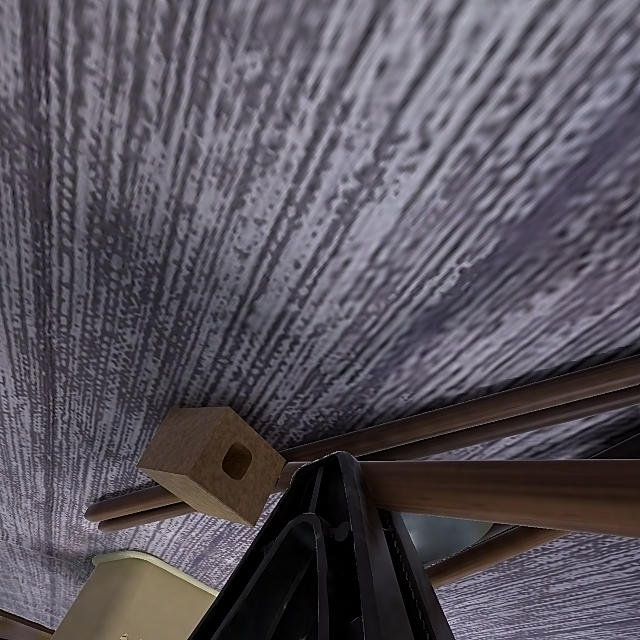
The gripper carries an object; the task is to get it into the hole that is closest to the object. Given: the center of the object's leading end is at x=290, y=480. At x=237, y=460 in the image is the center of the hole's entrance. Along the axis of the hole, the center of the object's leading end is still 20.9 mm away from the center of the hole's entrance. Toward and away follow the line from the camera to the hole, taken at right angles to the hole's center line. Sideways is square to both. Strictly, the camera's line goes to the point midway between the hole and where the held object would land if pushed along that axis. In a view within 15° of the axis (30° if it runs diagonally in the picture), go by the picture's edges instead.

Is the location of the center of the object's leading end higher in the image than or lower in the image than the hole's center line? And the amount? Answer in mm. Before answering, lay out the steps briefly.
Leading end at x=290, y=480, hole at x=237, y=460
Gap along the axis ≈ 20.9 mm
Pushed straight in, it lands at x=234, y=472
Its miss has a component of 12.3 px down in the image
Scale that way ≈ 4.08 px/mm
Offset = 12.3 / 4.08 = 3.0 mm
Answer: Lower, 3.0 mm
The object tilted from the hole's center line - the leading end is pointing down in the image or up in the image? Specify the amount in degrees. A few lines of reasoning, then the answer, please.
Leading end at x=290, y=480
50 mm back along its center line: x=511, y=491
If it were straight, that would be at x=533, y=515
The difference has a component of 21.0 px up in the image
At about 7.83 px/mm, that's 21.0 / 7.83 = 2.7 mm
Its back end leans asin(2.7 / 50) = 3° that way, so its leading end points down in the image
Answer: Down, 3°
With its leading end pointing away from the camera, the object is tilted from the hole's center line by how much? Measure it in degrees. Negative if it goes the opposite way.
9
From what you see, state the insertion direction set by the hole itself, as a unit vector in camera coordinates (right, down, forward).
[-0.76, 0.17, 0.63]
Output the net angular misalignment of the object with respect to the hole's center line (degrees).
9°
